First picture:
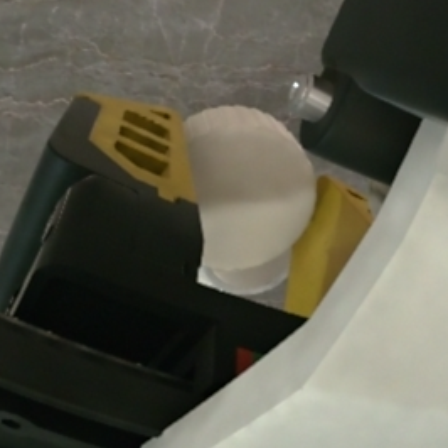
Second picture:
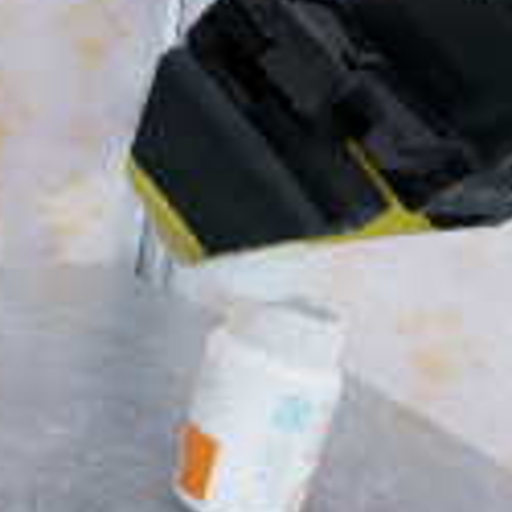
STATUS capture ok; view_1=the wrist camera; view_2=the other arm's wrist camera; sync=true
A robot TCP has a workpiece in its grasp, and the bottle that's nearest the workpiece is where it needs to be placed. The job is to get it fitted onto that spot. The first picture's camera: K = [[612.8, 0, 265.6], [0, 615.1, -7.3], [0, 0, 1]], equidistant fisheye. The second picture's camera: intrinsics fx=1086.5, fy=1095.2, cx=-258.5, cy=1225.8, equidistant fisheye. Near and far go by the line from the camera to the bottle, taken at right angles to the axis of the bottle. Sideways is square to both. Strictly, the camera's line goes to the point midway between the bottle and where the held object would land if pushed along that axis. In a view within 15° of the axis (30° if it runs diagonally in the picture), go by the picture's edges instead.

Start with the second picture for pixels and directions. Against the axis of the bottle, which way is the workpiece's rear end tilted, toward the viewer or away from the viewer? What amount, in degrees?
16° toward

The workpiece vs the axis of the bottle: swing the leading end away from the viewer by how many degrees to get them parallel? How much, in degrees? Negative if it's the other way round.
-16

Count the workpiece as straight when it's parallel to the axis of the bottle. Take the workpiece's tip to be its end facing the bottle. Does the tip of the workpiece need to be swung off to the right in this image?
Yes.

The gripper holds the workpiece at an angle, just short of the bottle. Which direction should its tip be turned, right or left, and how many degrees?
Right, 13 degrees
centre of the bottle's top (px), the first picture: (254,239)
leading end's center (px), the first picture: (228,178)
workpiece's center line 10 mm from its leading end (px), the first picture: (234,194)
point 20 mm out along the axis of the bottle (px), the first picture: (286,255)
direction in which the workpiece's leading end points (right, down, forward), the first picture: [-0.21, -0.12, 0.97]
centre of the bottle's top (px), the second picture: (292,301)
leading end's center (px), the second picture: (227,258)
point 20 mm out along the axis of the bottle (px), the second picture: (306,245)
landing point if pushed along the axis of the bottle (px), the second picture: (222,283)
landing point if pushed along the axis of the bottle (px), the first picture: (217,174)
